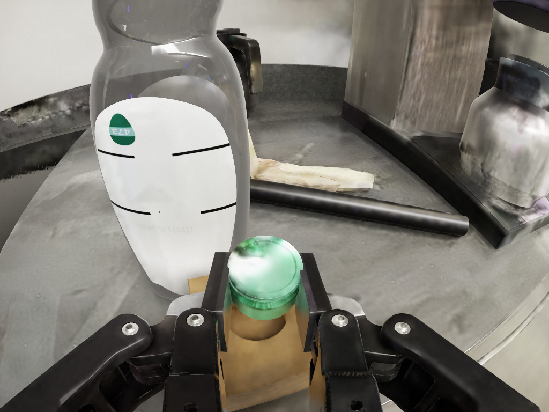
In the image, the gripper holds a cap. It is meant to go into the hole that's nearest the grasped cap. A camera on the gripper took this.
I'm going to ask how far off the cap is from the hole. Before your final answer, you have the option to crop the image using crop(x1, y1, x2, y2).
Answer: crop(200, 230, 360, 390)
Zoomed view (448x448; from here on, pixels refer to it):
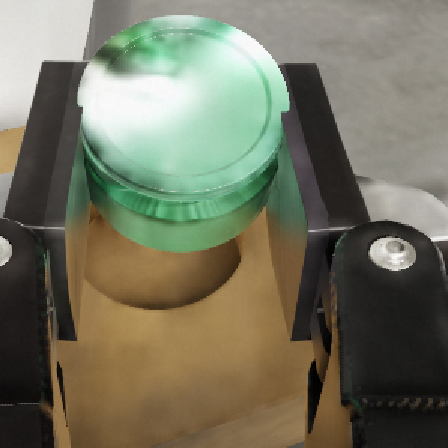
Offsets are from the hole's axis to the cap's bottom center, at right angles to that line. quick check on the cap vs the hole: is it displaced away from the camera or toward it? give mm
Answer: toward the camera, 2.5 mm
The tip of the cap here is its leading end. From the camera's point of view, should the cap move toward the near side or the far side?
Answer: Toward the far side.
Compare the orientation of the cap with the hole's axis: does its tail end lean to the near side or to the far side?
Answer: Near side
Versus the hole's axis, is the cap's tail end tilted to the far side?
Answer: No
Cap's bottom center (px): (178, 163)
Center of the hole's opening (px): (156, 231)
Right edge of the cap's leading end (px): (274, 163)
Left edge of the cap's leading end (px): (82, 162)
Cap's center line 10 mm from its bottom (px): (180, 133)
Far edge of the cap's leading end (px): (178, 83)
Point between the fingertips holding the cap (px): (179, 115)
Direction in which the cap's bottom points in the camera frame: [-0.05, 0.70, 0.71]
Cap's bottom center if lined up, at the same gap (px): (154, 151)
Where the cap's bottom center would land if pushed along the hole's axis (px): (177, 242)
